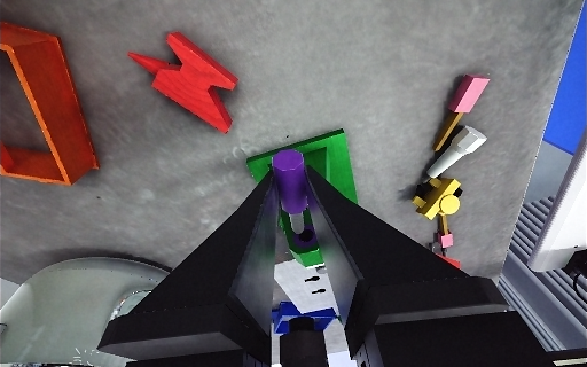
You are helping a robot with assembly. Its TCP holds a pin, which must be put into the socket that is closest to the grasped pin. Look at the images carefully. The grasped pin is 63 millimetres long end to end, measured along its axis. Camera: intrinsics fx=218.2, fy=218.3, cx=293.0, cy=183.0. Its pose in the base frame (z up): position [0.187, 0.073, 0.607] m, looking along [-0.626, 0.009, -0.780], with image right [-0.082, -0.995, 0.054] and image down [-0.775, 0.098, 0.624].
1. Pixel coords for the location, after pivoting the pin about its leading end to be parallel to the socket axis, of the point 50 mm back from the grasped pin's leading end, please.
(269, 172)
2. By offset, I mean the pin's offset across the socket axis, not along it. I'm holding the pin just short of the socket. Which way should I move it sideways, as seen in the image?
Right.
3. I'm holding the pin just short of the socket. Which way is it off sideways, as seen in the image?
Left.
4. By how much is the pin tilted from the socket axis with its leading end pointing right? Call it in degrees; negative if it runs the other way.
-9
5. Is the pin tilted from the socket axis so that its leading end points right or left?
Left
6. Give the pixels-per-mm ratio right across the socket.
1.5
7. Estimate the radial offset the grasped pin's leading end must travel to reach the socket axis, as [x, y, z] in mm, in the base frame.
[0.9, -3.6, 2.6]
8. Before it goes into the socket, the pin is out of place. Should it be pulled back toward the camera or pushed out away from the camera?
Pulled back
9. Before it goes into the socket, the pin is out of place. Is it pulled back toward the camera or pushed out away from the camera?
Pushed out
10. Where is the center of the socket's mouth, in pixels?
(306, 235)
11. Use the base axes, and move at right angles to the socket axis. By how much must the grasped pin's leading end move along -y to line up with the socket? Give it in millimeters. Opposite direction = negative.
3.6
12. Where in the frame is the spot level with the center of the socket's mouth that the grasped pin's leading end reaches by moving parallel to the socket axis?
(300, 234)
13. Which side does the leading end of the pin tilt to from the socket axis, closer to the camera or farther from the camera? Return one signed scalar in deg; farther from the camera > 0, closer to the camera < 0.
13
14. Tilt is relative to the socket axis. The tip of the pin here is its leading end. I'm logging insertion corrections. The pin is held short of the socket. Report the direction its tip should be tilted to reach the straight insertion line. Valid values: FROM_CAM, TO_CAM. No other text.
TO_CAM
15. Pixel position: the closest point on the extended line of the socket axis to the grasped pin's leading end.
(304, 231)
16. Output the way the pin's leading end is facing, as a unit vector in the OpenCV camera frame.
[0.10, 0.67, 0.74]
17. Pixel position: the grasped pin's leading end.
(298, 230)
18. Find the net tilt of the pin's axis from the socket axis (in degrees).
16°
